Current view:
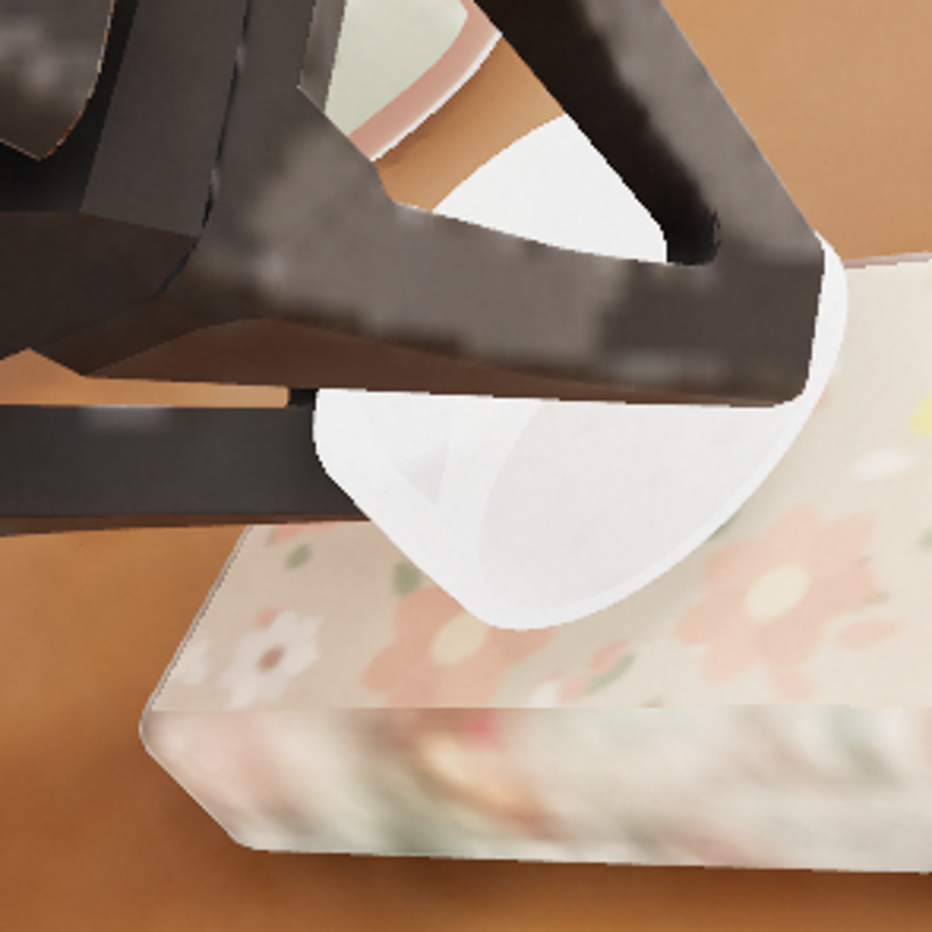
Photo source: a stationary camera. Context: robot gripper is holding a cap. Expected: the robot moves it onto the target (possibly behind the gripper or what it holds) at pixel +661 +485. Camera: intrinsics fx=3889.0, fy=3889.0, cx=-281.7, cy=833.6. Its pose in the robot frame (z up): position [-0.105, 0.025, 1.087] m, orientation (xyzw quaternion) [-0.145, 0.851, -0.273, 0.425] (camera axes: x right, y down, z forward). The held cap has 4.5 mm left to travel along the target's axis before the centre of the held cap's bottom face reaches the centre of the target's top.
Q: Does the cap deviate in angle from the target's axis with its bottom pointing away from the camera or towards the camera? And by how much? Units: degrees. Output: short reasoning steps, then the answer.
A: If it were straight, the cap would be seen about 56° from end-on
It's seen about 62° from end-on
Its top leans 62 - 56 = 6° away from the camera, so its bottom points towards the camera
Answer: towards, 6 degrees
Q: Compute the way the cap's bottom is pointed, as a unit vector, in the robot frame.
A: [-0.16, -0.02, -0.99]
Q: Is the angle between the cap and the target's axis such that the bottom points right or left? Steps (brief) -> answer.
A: Bottom at (646, 430)
10 mm back along its center line: (571, 361)
If it were straight, that would be at (585, 357)
The difference has a component of 13.7 px left
At about 11.87 px/mm, that's 13.7 / 11.87 = 1.2 mm
Its top leans asin(1.2 / 10) = 7° that way, so its bottom points right
Answer: right
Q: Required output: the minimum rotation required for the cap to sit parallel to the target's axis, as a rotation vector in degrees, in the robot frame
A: [1, -9, 0]
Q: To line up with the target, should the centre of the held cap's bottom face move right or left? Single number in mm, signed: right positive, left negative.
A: -2.0
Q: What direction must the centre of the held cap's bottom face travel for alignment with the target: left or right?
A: left
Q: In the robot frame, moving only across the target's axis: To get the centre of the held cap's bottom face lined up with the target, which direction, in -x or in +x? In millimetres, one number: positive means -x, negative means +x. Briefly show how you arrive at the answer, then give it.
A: Move right ≈ -2.0 mm, along [-0.63, -0.78, 0.00]
Move away from the camera ≈ -1.4 mm, along [0.78, -0.63, 0.00]
x: -2.0 × -0.63 + -1.4 × 0.78 = 0.2 mm
Answer: -0.2
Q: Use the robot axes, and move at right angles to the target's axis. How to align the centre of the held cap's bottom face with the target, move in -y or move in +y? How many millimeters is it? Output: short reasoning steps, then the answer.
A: Move right ≈ -2.0 mm, along [-0.63, -0.78, 0.00]
Move away from the camera ≈ -1.4 mm, along [0.78, -0.63, 0.00]
y: -2.0 × -0.78 + -1.4 × -0.63 = 2.4 mm
Answer: +y, 2.4 mm
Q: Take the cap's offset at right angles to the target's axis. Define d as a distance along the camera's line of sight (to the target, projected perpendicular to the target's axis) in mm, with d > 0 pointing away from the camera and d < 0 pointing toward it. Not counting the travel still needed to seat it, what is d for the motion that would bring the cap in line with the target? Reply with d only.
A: -1.4
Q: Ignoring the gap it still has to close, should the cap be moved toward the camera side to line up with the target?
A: Yes
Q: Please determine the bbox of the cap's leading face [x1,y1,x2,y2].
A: [456, 232, 852, 631]
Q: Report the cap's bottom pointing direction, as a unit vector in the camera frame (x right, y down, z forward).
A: [0.74, 0.57, 0.36]
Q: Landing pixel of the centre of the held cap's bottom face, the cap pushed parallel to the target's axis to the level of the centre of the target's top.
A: (673, 463)
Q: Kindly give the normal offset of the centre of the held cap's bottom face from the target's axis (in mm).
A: 2.5 mm
